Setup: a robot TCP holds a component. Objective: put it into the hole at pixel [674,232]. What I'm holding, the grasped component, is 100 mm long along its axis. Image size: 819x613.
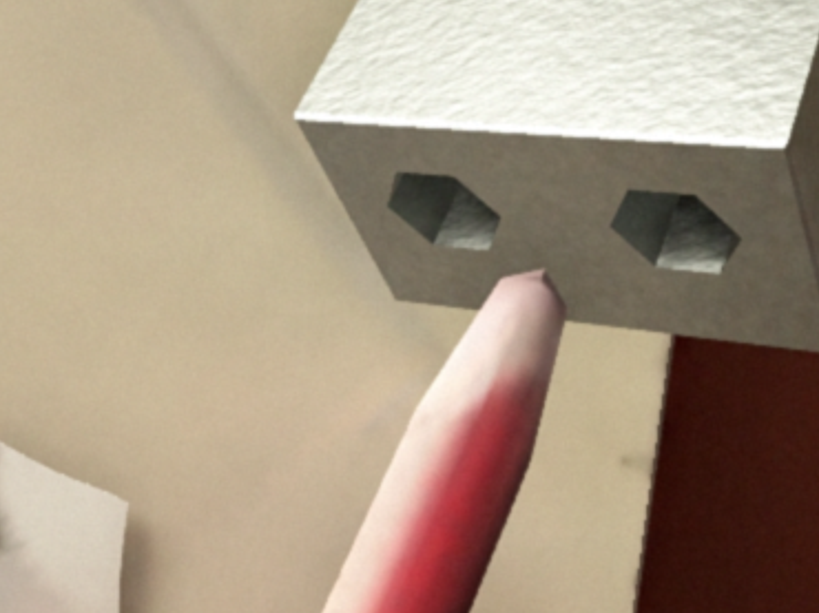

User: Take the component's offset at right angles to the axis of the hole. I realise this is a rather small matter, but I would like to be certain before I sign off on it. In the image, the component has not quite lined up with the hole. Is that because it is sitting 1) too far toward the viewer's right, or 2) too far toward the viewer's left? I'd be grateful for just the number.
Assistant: 2
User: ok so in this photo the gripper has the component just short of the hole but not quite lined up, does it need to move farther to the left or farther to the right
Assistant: farther to the right
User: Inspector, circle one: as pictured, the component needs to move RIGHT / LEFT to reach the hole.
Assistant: Right
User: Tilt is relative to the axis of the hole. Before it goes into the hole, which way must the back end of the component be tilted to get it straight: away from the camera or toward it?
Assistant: The back end must be tilted 3° toward the camera.
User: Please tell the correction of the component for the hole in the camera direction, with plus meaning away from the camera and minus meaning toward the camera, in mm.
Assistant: +4.9 mm
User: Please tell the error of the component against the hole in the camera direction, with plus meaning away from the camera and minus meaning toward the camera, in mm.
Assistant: -4.9 mm
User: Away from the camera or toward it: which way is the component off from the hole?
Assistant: toward
